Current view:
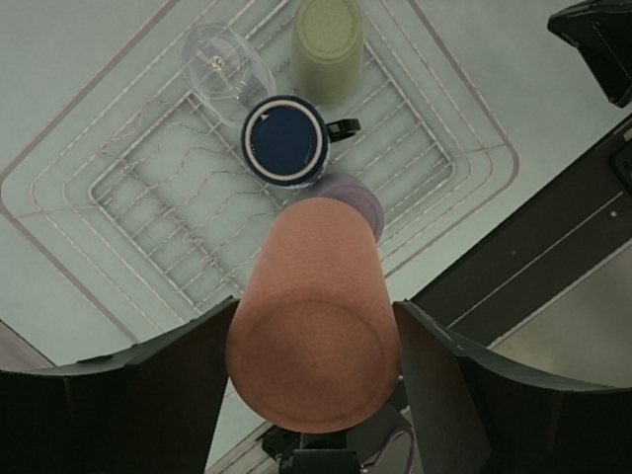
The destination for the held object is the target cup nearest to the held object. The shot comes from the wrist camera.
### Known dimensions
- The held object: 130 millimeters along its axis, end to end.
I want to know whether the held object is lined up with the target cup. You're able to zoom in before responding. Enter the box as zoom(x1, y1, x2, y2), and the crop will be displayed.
zoom(210, 170, 480, 440)
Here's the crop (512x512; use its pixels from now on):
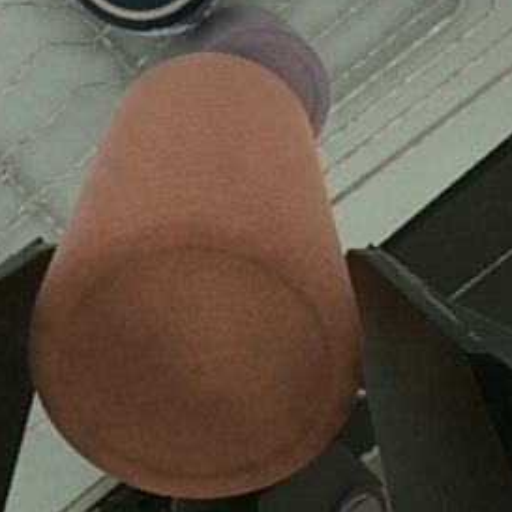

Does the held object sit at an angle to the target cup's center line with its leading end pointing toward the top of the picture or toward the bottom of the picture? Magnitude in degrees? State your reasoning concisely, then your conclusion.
Leading end at x=208, y=157
50 mm back along its center line: x=204, y=204
If it were straight, that would be at x=208, y=194
The difference has a component of 10.7 px toward the bottom of the picture
At about 2.92 px/mm, that's 10.7 / 2.92 = 3.7 mm
Its rear end leans asin(3.7 / 50) = 4° that way, so its leading end points toward the top of the picture
So: up, 4°

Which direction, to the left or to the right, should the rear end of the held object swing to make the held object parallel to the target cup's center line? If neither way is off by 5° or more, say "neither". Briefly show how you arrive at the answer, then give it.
Leading end at x=208, y=157
50 mm back along its center line: x=204, y=204
If it were straight, that would be at x=208, y=194
The difference has a component of 3.5 px to the left
At about 3.06 px/mm, that's 3.5 / 3.06 = 1.1 mm
Its rear end leans asin(1.1 / 50) = 1° that way, so its leading end points to the right
So: neither

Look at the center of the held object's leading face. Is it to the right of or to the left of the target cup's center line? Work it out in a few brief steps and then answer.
Leading end at x=208, y=157, target cup at x=261, y=100
Gap along the axis ≈ 13.1 mm
Pushed straight on, it lands at x=208, y=149
Its miss has a component of 52.7 px to the left
Scale that way ≈ 2.31 px/mm
Offset = 52.7 / 2.31 = 22.8 mm
So: left

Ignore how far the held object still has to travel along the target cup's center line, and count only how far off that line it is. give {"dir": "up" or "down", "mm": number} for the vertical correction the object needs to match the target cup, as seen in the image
{"dir": "up", "mm": 21.7}

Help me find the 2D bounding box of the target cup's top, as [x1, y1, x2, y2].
[193, 31, 329, 166]

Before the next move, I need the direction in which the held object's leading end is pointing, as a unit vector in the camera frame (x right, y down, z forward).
[0.03, -0.26, 0.96]
